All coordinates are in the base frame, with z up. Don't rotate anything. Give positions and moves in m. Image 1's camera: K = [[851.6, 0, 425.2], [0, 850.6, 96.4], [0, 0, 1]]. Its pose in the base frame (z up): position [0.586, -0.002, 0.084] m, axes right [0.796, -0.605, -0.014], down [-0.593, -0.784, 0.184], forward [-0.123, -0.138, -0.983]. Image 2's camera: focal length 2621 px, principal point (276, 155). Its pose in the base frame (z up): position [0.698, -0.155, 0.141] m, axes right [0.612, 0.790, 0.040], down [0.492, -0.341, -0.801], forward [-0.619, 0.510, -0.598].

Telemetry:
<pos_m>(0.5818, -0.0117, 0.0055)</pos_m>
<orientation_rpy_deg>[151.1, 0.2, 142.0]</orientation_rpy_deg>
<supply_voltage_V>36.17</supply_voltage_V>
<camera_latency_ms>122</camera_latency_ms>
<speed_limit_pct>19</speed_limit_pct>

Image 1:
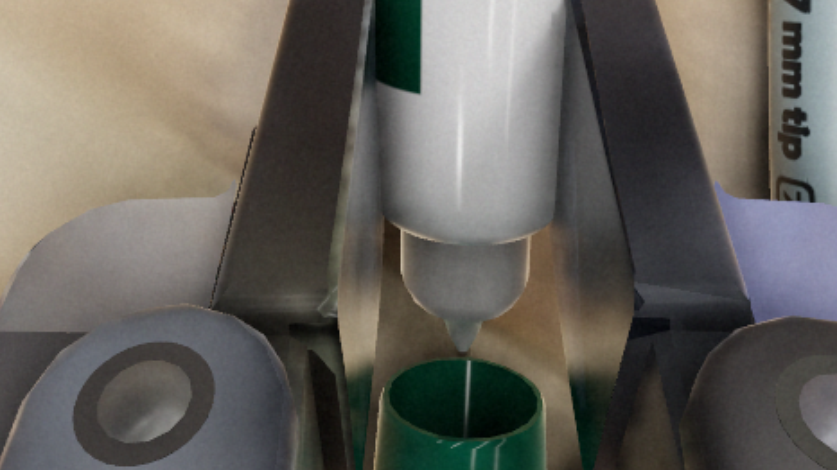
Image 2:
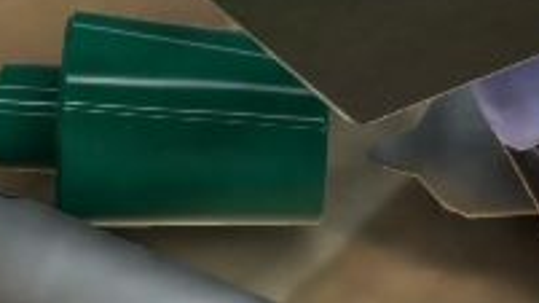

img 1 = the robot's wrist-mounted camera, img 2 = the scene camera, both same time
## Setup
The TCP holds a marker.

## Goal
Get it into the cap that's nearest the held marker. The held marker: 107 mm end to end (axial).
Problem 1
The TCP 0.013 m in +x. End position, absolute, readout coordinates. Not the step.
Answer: (0.5948, -0.0117, 0.0055)
